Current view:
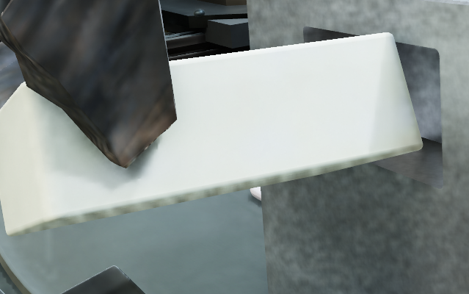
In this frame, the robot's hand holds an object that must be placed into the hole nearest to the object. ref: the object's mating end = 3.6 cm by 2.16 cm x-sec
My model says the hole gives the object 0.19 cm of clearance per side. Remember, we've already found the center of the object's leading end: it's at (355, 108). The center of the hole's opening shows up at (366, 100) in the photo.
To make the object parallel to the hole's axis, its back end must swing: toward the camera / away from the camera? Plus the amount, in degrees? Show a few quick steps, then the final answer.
If it were straight, the object would be seen about 54° from end-on
It's seen about 53° from end-on
Its back end leans 54 - 53 = 1° toward the camera, so its leading end points away from the camera
Answer: away, 1°

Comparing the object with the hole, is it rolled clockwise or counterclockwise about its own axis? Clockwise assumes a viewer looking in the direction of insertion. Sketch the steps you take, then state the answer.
Across its leading end, its midline runs from (341, 55) to (369, 162)
Matched to the hole, that would run from (355, 53) to (355, 161)
So it's rolled about 23° counterclockwise
Answer: counterclockwise

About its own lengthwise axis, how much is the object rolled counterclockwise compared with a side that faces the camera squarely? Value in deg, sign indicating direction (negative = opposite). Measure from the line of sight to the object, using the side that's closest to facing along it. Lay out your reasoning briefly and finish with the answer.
Across its leading end, its midline runs from (341, 55) to (369, 162)
Square to the camera, that would run from (345, 54) to (366, 163)
So it's rolled about 6° counterclockwise
Answer: 6

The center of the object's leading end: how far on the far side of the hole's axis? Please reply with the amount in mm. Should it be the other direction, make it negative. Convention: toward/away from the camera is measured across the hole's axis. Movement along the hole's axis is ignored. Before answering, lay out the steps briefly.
Leading end at (355, 108), hole at (366, 100)
Gap along the axis ≈ 1.5 mm
Pushed straight in, it lands at (361, 106)
Its miss has a component of 6.3 px away from the camera
Scale that way ≈ 3.15 px/mm
Offset = 6.3 / 3.15 = 2.0 mm
Answer: 2.0

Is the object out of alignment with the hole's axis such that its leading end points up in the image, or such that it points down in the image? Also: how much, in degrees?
down, 3°

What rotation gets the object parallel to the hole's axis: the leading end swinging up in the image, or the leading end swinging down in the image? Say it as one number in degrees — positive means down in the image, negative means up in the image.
-3

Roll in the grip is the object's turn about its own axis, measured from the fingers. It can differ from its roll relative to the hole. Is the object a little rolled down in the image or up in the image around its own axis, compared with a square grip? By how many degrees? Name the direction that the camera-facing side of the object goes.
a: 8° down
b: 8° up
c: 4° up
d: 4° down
b
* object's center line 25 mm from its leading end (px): (245, 126)
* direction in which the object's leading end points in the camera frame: [0.92, -0.12, 0.37]
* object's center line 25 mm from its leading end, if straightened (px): (245, 133)
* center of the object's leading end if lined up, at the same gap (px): (360, 101)
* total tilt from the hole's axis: 3°
